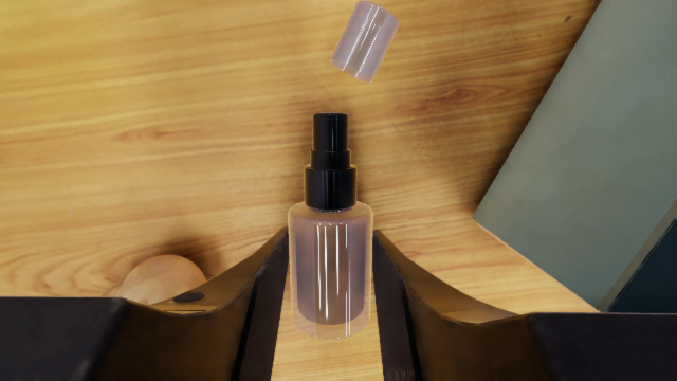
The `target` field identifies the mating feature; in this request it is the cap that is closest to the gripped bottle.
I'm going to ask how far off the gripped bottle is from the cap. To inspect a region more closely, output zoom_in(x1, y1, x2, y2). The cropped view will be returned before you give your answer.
zoom_in(220, 50, 450, 280)
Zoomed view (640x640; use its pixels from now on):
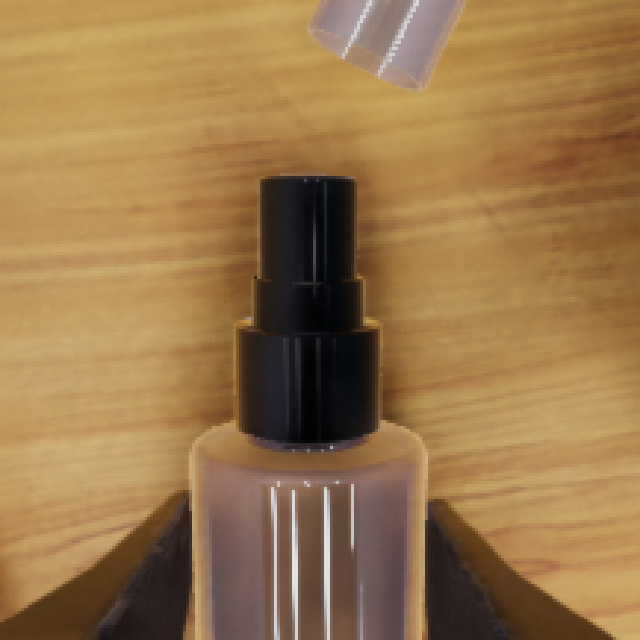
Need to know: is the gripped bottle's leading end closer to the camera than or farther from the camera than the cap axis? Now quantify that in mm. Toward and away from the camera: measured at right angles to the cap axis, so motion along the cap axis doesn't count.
Hard to tell from this view: somewhere between 12.0 mm closer and 1.0 mm farther. A closer look or another angle would help.
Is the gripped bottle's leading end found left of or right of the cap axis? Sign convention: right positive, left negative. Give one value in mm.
-0.4
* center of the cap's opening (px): (365, 61)
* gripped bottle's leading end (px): (307, 176)
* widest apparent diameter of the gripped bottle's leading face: 101 px
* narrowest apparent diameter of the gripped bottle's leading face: 3 px
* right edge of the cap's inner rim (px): (418, 89)
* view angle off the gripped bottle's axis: 89°
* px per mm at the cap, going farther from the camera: 1.0
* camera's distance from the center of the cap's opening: 13.8 cm
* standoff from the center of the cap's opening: 18.7 mm
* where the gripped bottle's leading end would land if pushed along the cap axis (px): (364, 55)
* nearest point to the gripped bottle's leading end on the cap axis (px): (309, 177)
